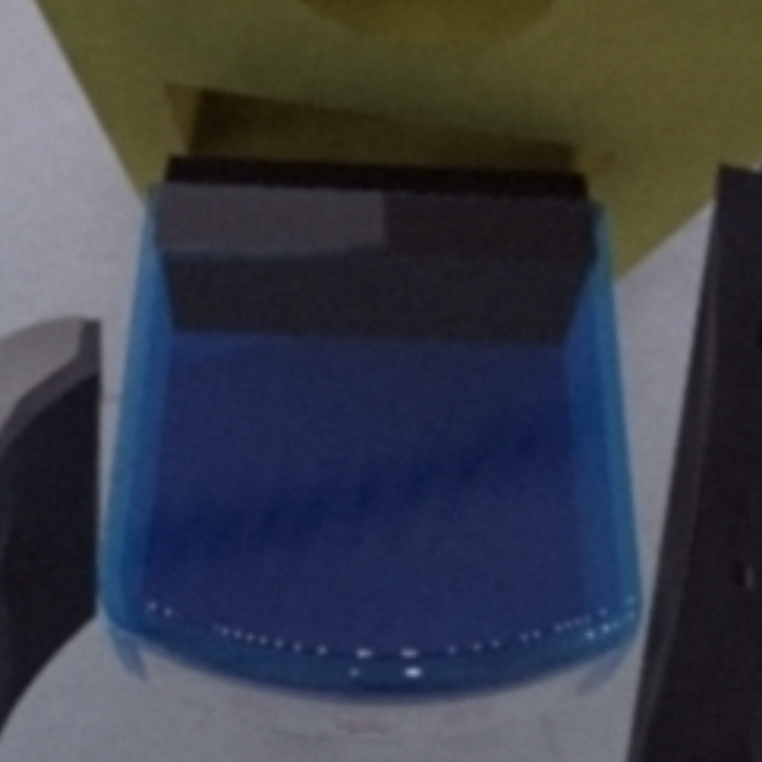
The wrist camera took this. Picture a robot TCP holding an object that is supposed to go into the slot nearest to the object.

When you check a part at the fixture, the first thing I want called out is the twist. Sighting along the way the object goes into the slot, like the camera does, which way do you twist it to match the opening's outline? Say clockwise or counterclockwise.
clockwise

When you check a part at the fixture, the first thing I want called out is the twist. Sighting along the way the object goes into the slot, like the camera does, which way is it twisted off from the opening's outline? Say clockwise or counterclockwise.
counterclockwise

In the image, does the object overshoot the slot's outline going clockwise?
No.

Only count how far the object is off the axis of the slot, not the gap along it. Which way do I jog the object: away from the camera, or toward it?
away

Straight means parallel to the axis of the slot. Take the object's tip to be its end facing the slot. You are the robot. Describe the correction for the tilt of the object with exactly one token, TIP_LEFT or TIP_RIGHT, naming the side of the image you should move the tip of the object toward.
TIP_RIGHT

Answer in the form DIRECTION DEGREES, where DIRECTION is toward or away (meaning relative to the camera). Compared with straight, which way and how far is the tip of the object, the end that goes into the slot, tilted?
away 24

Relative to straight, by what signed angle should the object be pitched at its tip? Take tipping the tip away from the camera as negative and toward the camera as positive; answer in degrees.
+24°
